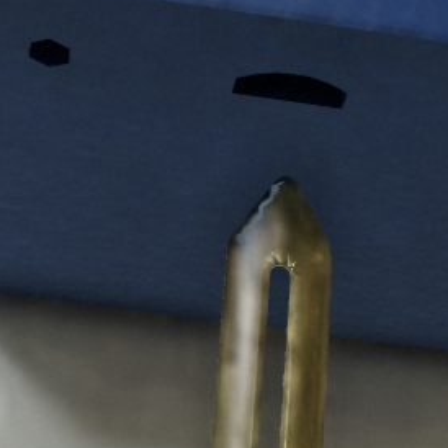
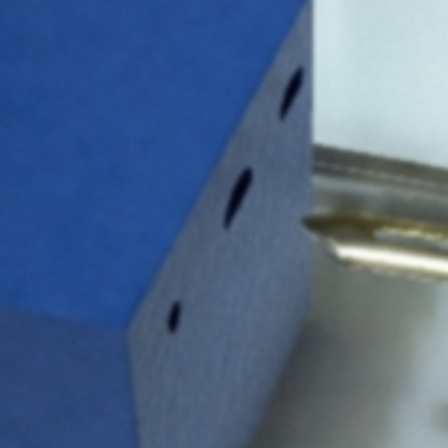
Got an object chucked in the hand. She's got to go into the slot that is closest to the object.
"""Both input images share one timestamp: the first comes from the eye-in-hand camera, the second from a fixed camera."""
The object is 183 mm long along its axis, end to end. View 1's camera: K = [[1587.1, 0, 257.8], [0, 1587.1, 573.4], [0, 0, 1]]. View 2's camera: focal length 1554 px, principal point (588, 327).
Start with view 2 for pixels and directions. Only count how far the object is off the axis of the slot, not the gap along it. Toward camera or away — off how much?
2 mm away from the camera.
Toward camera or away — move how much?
2 mm toward the camera.
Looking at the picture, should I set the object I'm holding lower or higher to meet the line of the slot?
higher
